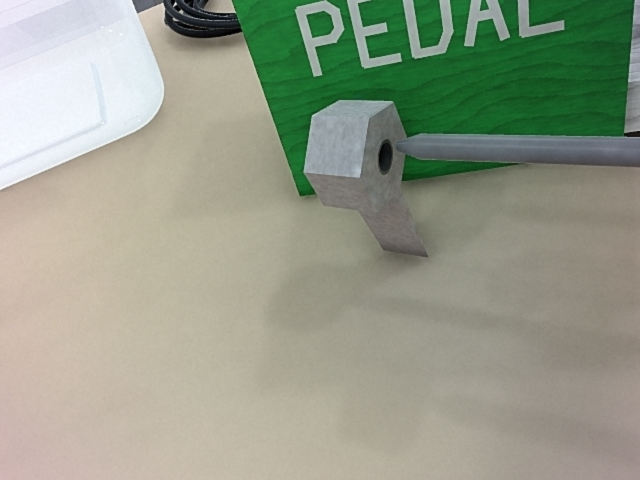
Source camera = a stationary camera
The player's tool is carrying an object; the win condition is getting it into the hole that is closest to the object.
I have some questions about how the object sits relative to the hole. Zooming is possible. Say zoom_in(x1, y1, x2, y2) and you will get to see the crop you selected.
zoom_in(330, 40, 530, 240)
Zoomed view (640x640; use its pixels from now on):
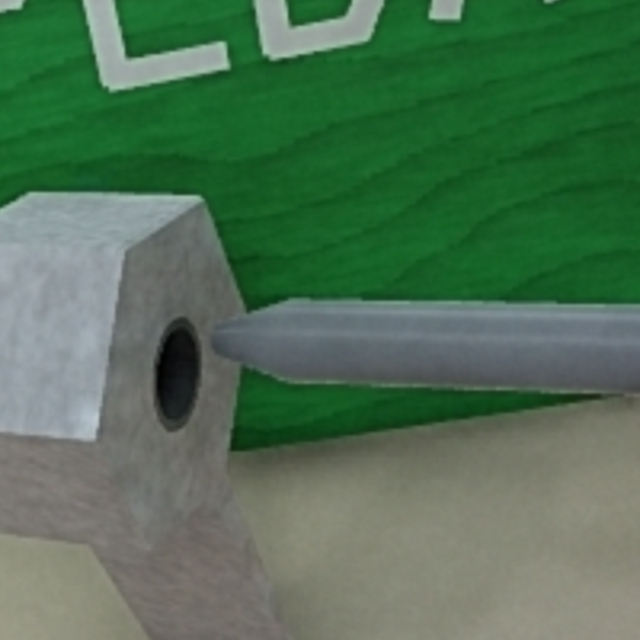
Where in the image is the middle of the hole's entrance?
x=177, y=374
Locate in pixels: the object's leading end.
x=213, y=338
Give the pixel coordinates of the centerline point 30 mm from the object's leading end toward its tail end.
x=630, y=350
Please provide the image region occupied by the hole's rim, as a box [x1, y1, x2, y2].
[156, 327, 197, 421]
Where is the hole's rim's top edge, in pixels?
x=181, y=327
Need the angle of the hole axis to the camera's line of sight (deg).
64.7 deg
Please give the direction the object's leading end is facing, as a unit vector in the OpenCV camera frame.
[-0.87, -0.10, 0.47]
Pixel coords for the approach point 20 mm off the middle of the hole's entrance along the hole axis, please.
x=435, y=394
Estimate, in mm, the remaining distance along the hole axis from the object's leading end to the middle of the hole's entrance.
2.6 mm
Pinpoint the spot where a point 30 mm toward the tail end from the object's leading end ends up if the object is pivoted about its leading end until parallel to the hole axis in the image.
x=625, y=365
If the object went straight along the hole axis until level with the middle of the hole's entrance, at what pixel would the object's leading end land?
x=182, y=336
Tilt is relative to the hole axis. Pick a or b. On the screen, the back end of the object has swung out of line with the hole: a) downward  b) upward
b
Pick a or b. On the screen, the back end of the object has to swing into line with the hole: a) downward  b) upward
a
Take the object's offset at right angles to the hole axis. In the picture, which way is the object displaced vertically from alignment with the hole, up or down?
Up
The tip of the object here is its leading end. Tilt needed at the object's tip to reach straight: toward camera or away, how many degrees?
Away, 2.6°
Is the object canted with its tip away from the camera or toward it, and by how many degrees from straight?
Tip toward the camera, 2.6°
